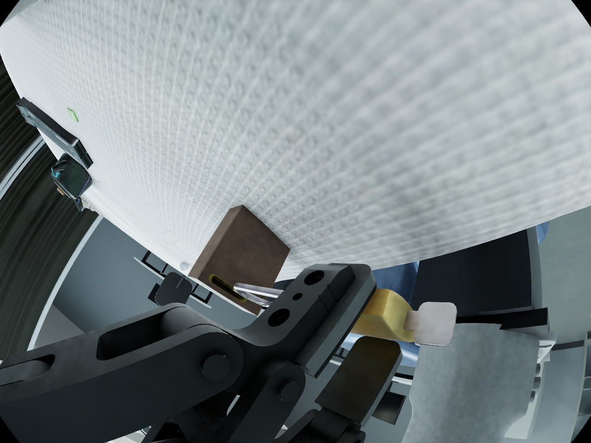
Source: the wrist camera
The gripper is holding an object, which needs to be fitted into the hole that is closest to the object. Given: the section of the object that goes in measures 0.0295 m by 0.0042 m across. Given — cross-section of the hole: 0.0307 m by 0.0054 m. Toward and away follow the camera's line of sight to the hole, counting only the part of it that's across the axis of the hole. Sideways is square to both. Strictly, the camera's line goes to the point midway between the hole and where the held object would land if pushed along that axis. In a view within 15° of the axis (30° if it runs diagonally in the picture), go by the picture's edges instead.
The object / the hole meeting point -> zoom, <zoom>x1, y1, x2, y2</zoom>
<zoom>140, 200, 350, 410</zoom>
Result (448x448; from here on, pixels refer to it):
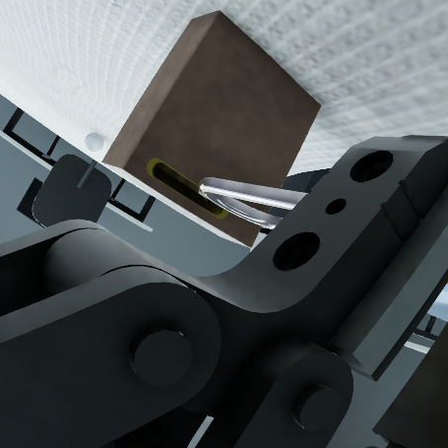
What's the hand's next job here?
It's lined up and straight, so slide it straight in.
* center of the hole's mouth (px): (189, 190)
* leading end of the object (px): (219, 199)
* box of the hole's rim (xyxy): [152, 162, 223, 215]
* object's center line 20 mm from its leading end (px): (257, 208)
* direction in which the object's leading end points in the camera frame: [-0.69, 0.11, 0.71]
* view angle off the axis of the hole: 27.6°
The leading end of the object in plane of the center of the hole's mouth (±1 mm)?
no
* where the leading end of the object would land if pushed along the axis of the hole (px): (189, 190)
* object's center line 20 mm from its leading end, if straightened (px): (256, 209)
